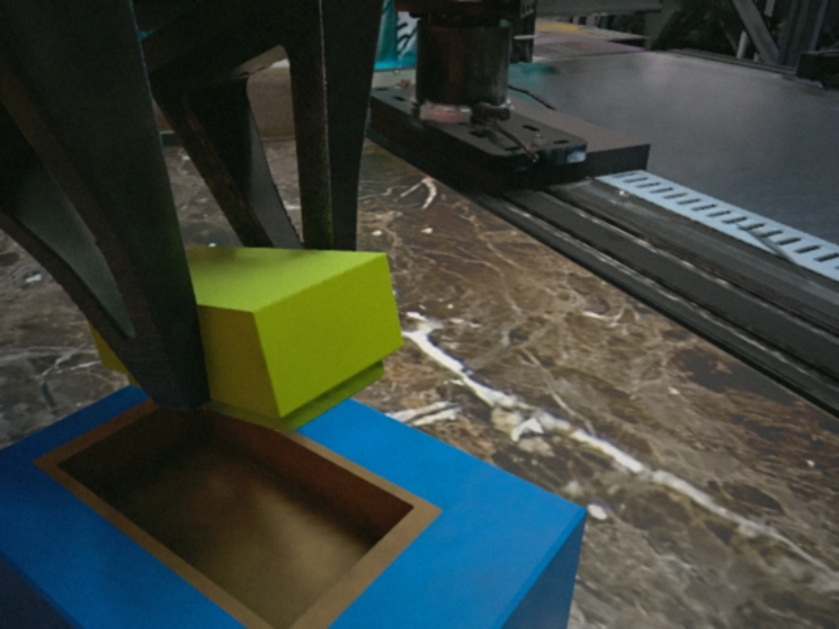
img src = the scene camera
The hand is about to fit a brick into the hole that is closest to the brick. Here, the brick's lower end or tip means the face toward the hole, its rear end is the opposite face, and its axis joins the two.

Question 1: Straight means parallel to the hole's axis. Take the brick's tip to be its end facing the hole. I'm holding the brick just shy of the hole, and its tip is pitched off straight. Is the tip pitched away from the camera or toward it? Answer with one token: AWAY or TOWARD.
TOWARD
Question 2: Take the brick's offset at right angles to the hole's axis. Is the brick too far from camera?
Yes
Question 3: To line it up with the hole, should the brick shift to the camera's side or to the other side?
the camera's side
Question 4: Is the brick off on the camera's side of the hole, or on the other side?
the other side
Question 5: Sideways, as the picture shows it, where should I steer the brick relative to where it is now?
Further left
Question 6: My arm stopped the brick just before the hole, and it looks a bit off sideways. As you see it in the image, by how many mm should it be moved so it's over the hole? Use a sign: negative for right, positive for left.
+6.7 mm
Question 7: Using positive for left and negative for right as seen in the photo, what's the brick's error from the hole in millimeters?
-6.7 mm
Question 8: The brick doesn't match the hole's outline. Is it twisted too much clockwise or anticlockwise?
clockwise
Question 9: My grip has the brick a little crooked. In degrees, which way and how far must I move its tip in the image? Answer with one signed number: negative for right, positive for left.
7.5°
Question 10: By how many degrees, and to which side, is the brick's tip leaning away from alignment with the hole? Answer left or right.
7.5 degrees, right
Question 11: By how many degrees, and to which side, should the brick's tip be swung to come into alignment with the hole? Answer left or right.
7.5 degrees, left
